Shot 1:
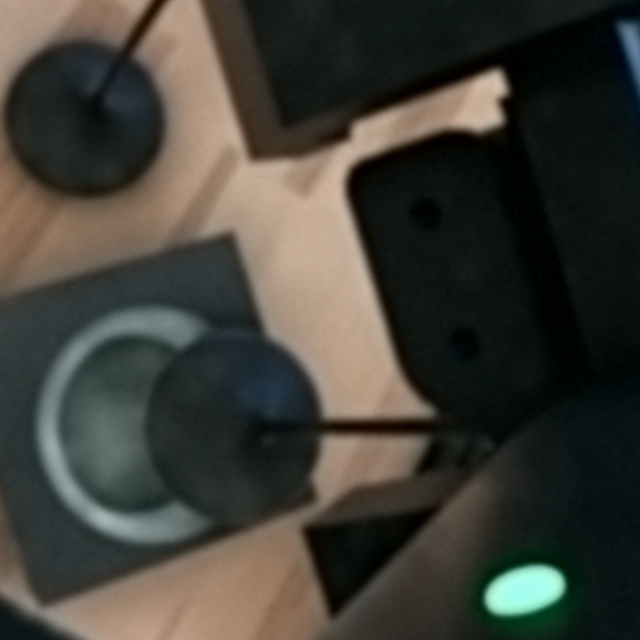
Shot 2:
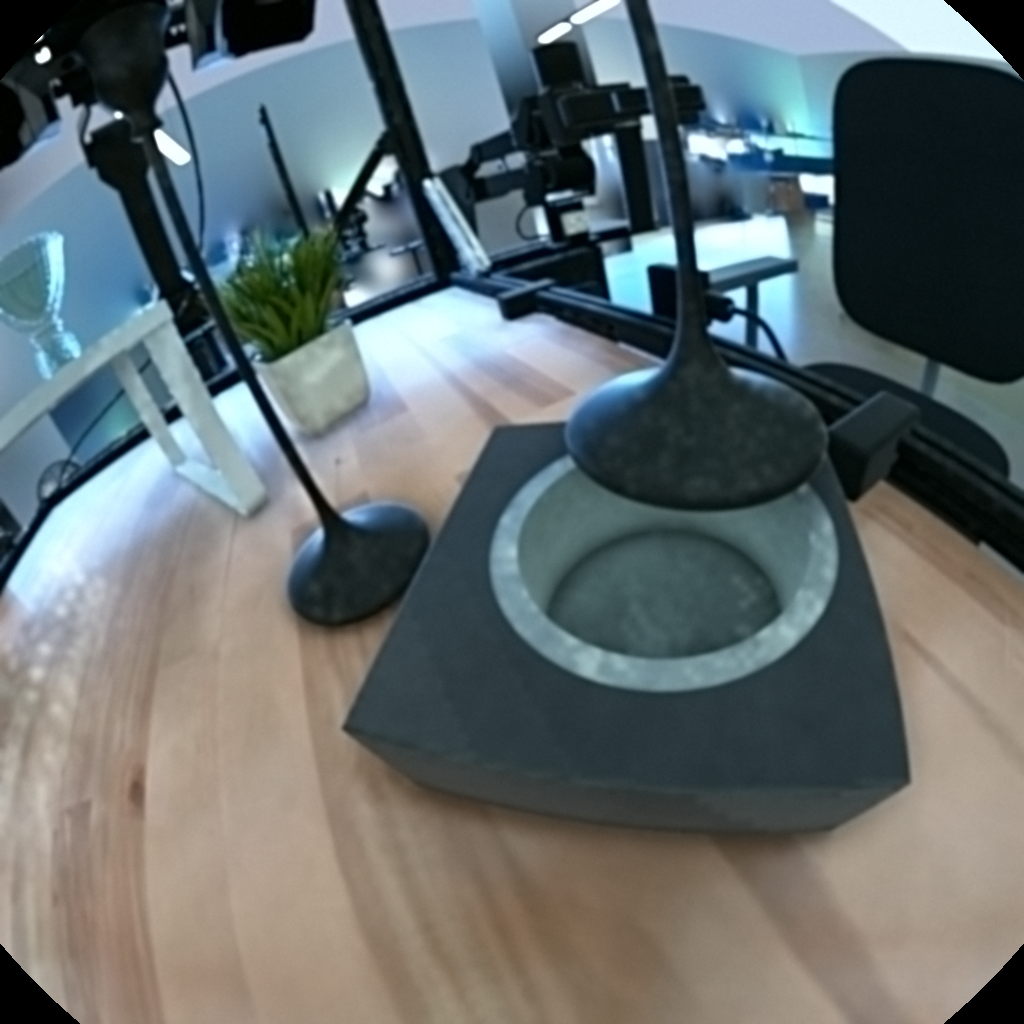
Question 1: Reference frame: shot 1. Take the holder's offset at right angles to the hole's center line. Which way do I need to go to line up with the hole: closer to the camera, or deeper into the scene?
Closer to the camera.

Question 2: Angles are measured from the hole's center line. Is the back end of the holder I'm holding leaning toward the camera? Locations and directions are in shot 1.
No.

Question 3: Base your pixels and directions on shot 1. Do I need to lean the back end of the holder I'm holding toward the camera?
Yes.

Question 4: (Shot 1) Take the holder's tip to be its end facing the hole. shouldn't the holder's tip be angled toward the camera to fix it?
no
